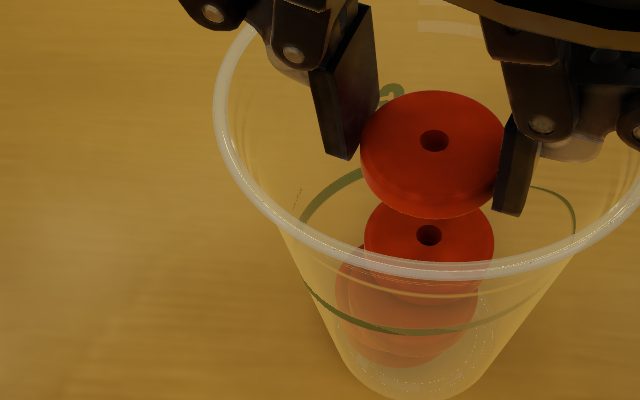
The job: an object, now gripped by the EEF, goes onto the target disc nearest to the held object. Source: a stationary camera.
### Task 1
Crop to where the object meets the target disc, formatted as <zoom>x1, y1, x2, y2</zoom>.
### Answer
<zoom>240, 90, 530, 380</zoom>
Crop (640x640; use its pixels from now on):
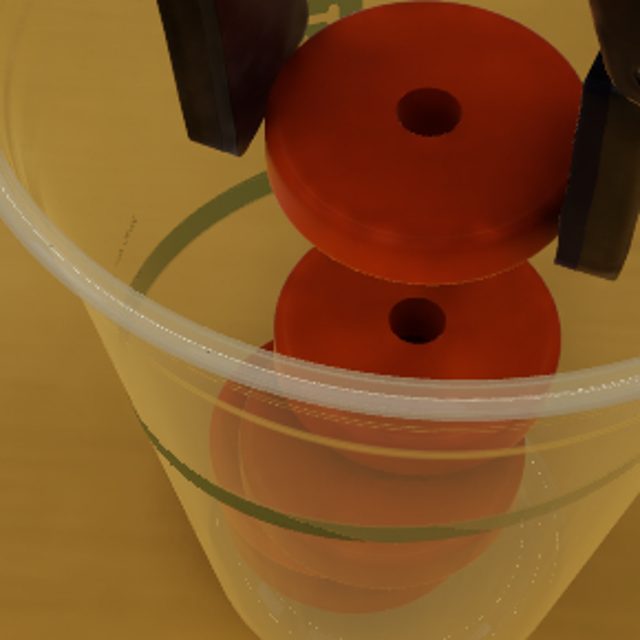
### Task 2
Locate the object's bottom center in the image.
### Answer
(424, 161)
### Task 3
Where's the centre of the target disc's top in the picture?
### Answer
(417, 319)
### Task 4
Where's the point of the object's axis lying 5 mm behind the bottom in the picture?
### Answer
(427, 134)
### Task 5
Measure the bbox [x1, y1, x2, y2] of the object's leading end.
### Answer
[267, 46, 586, 290]
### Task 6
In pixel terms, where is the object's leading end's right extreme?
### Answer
(586, 176)
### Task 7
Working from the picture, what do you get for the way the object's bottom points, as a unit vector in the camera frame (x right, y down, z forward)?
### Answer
[0.06, 0.60, 0.80]
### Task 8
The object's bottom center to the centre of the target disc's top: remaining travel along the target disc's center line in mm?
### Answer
28.4 mm
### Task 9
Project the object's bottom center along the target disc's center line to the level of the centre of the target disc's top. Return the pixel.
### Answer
(410, 299)
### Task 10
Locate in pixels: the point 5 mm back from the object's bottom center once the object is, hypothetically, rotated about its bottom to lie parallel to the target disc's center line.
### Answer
(427, 134)
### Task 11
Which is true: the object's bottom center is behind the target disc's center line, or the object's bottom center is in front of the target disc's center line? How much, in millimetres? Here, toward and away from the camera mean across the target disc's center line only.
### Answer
Behind, 3.1 mm
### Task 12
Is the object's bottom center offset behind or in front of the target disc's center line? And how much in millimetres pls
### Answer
Behind, 3.1 mm
